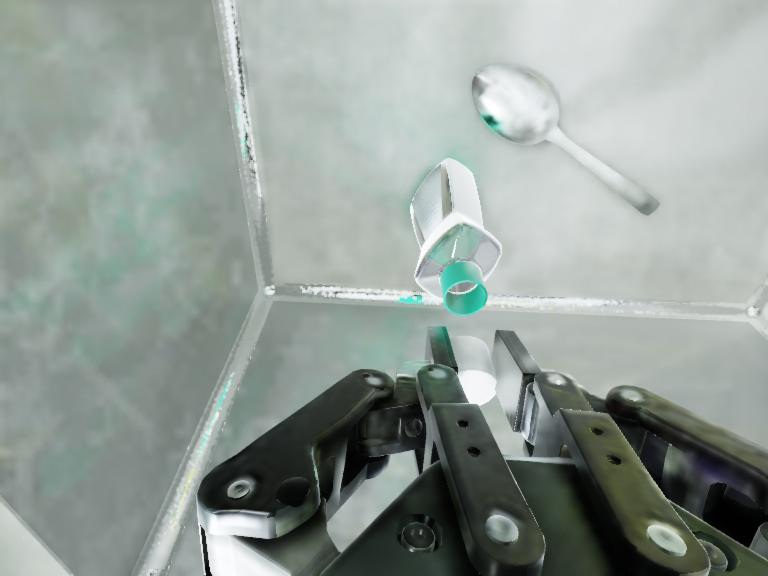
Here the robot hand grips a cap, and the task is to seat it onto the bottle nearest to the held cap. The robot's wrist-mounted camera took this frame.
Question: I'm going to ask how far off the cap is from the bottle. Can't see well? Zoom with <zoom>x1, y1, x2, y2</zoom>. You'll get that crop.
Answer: <zoom>340, 200, 540, 400</zoom>
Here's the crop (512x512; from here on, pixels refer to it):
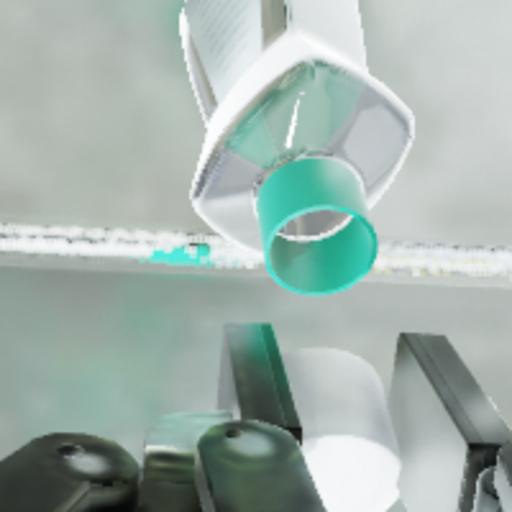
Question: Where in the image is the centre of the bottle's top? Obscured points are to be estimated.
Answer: (320, 252)
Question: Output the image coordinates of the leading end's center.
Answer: (309, 398)
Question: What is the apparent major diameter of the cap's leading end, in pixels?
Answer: 145 px
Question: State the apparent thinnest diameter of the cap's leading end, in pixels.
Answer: 98 px
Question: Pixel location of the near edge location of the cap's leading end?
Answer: (298, 348)
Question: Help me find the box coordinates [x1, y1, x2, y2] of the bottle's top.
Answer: [264, 206, 377, 295]
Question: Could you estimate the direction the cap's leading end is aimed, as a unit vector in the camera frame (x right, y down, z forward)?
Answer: [-0.01, -0.61, 0.79]
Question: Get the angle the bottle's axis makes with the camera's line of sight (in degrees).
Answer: 38°
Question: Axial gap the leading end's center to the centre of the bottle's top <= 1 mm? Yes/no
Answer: no
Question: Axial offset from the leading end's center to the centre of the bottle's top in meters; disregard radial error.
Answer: 0.0272 m
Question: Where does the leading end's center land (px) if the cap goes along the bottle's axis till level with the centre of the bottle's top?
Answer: (289, 292)
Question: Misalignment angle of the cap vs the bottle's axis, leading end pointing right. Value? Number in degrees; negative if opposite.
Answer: -1
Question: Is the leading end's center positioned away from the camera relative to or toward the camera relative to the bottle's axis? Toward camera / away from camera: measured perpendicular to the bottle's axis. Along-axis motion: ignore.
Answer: away
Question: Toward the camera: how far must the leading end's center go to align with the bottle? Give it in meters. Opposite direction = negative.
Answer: 0.0078
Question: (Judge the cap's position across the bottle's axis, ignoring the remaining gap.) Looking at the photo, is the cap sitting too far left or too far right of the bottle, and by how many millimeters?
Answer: Too far left, 6.8 mm
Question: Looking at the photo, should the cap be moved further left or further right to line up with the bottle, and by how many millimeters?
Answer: Further right, 6.8 mm
